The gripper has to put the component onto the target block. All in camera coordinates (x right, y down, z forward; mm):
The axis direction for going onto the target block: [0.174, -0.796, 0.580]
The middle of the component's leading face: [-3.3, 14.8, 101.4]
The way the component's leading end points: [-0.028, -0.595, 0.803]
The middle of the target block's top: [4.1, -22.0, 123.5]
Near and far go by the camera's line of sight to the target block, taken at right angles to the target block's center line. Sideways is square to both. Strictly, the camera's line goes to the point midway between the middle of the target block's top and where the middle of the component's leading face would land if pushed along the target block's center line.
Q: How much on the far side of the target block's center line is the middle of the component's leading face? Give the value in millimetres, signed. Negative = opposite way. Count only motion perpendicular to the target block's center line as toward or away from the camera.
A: 3.8
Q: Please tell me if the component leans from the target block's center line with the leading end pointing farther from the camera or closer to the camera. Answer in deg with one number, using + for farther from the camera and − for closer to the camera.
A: 19
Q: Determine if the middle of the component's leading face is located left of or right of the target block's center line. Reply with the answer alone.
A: right
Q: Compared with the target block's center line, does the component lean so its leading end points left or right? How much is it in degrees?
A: 9° left
